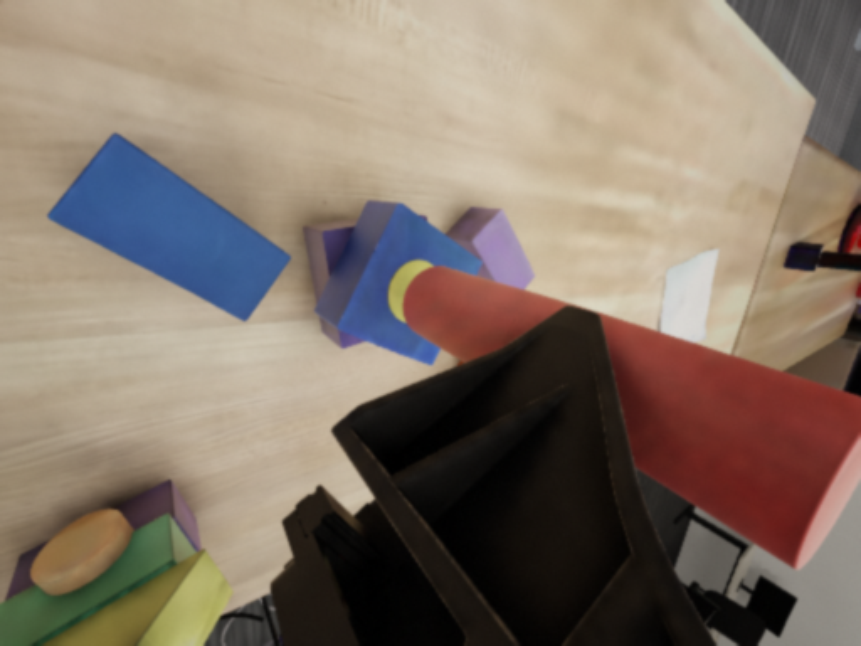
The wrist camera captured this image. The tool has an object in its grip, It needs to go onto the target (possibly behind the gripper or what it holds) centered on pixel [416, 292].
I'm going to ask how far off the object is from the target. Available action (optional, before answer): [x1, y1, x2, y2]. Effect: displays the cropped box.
[200, 70, 670, 540]
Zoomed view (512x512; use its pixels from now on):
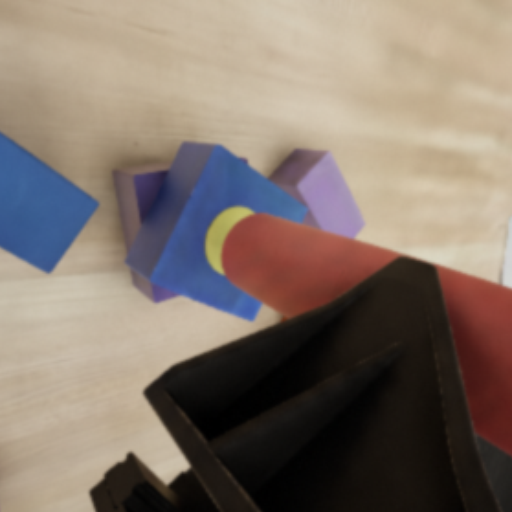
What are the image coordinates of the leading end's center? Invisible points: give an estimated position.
(256, 252)
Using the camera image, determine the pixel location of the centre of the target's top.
(236, 242)
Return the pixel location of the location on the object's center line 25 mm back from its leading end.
(288, 266)
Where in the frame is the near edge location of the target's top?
(208, 230)
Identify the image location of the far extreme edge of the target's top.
(261, 252)
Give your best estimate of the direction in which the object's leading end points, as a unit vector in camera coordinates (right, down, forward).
[-0.52, -0.29, 0.80]
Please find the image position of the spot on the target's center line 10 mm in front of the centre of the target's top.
(246, 246)
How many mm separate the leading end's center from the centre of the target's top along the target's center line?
33 mm
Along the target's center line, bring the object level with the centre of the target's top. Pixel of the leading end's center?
(220, 237)
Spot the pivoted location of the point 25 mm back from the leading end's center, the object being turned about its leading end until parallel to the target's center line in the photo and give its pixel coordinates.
(290, 266)
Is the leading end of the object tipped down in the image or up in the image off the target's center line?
Up
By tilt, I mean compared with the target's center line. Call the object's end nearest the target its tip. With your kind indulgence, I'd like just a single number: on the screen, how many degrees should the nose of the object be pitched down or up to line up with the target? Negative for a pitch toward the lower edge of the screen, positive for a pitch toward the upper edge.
-2°
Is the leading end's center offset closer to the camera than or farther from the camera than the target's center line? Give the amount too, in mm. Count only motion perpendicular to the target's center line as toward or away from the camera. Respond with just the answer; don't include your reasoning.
11 mm closer
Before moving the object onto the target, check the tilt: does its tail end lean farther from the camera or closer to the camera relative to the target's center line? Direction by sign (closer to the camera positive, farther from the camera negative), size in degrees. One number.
3
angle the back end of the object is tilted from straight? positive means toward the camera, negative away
+3°
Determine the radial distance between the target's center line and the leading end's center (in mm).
11
